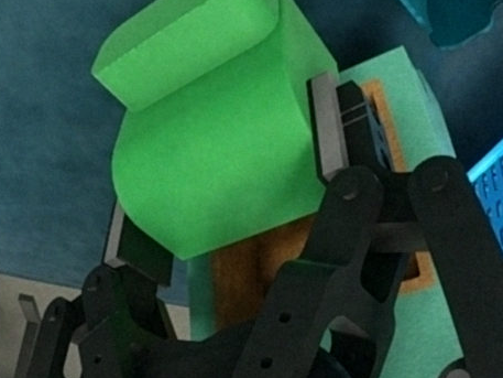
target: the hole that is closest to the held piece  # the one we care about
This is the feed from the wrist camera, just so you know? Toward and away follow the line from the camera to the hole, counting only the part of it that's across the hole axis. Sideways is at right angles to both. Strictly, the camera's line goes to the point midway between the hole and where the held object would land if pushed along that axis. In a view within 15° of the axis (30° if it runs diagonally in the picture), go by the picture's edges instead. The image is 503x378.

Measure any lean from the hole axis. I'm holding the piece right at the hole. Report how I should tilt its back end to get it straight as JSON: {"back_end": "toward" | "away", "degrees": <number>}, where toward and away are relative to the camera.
{"back_end": "toward", "degrees": 14}
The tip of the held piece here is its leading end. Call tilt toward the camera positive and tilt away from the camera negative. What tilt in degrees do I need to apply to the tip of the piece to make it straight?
-14°
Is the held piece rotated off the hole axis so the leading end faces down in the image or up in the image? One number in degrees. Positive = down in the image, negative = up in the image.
7
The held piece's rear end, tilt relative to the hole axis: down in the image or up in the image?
up
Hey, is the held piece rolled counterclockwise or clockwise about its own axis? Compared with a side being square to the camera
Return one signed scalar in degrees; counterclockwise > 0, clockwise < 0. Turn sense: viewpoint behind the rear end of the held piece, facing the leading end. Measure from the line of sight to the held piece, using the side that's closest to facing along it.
-29
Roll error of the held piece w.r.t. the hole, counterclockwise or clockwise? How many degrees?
1° counterclockwise
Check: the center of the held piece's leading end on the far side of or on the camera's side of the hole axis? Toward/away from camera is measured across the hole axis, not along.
far side
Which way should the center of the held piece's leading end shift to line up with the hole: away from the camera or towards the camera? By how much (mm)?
17 mm towards
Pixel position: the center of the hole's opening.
(301, 207)
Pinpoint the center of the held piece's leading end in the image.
(263, 156)
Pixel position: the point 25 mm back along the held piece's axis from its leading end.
(219, 108)
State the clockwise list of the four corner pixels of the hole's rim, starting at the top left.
(211, 156), (371, 89), (421, 276), (224, 327)
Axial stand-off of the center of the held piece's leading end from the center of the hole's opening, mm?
12 mm
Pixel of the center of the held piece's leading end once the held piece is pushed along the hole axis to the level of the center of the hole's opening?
(280, 170)
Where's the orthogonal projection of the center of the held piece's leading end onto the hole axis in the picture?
(284, 195)
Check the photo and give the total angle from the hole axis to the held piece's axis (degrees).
16
